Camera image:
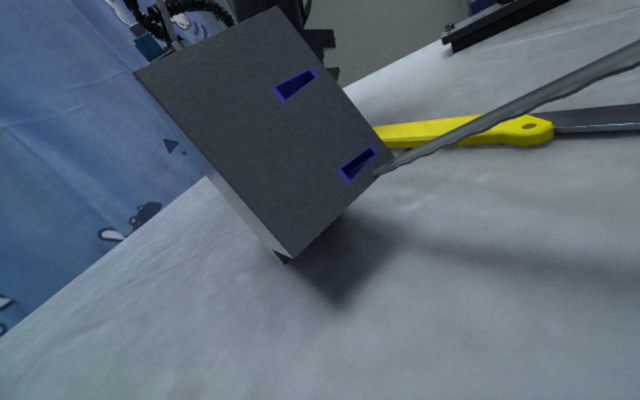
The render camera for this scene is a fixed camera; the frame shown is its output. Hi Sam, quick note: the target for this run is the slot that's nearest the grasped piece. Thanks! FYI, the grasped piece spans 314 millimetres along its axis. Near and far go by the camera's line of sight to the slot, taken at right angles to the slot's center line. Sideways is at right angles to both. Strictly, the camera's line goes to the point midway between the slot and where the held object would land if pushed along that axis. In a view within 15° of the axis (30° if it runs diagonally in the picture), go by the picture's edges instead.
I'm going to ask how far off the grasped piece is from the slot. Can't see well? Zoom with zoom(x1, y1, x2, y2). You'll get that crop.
zoom(300, 90, 480, 270)
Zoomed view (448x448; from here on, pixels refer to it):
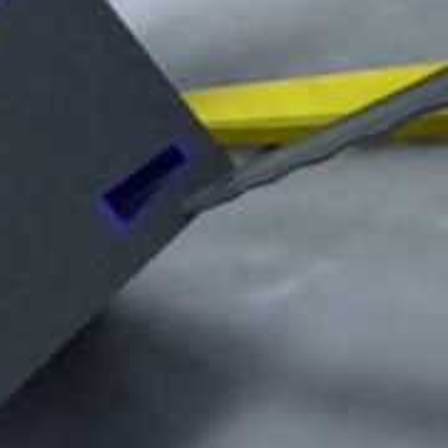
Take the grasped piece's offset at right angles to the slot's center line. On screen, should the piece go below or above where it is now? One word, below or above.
above
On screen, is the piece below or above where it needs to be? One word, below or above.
below
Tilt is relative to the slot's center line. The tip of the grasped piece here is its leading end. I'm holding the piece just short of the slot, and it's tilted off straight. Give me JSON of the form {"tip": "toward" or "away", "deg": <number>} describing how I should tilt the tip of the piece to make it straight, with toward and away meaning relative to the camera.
{"tip": "away", "deg": 12}
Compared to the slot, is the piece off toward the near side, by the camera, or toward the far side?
Toward the far side, 3.3 mm.
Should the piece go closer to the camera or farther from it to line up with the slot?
Closer
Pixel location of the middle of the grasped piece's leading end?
[187, 203]
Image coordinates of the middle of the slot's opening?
[150, 182]
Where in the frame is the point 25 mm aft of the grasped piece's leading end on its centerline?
[349, 129]
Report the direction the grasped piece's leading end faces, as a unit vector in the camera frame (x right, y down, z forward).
[-0.48, 0.21, 0.85]
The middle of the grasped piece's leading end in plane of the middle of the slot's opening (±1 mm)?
yes
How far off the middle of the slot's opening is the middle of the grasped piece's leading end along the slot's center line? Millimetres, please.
0.6 mm
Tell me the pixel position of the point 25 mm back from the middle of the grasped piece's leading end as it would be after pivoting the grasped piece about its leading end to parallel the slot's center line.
[318, 140]
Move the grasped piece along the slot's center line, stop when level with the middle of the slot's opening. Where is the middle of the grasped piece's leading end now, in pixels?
[184, 204]
